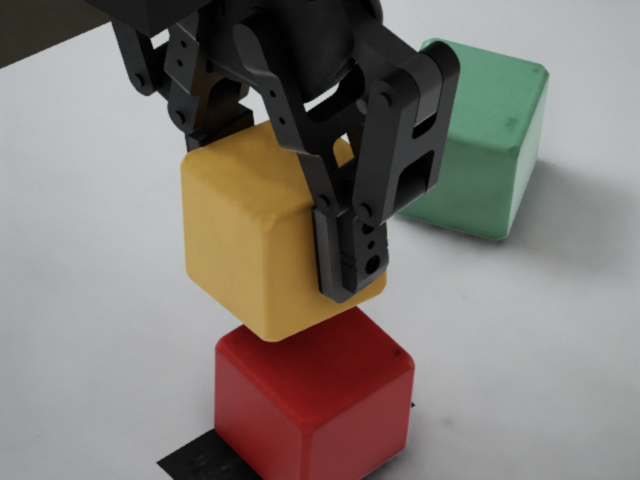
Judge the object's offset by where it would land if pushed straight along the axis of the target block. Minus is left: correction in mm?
10.6 mm
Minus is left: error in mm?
-10.6 mm
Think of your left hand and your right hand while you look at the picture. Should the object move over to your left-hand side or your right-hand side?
It should move over to the right-hand side.
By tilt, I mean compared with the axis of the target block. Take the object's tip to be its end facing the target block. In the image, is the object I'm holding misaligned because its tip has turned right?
Yes
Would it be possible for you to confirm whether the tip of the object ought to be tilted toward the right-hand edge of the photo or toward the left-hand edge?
It ought to be tilted toward the left-hand edge.
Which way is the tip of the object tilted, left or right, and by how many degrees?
Right, 3 degrees
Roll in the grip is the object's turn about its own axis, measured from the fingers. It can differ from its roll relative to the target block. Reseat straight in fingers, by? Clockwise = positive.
-8°
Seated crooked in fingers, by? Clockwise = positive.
+8°
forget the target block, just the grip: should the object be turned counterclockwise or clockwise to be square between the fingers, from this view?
counterclockwise
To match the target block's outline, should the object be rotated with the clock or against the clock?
against
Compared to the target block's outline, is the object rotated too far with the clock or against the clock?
with
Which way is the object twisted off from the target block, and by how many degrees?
Clockwise, 4°
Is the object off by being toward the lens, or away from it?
Away from the lens, 12.1 mm.
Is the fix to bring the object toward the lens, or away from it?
Toward the lens, 12.1 mm.
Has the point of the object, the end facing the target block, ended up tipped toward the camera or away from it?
Toward the camera
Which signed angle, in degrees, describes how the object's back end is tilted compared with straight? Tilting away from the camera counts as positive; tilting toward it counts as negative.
+12°
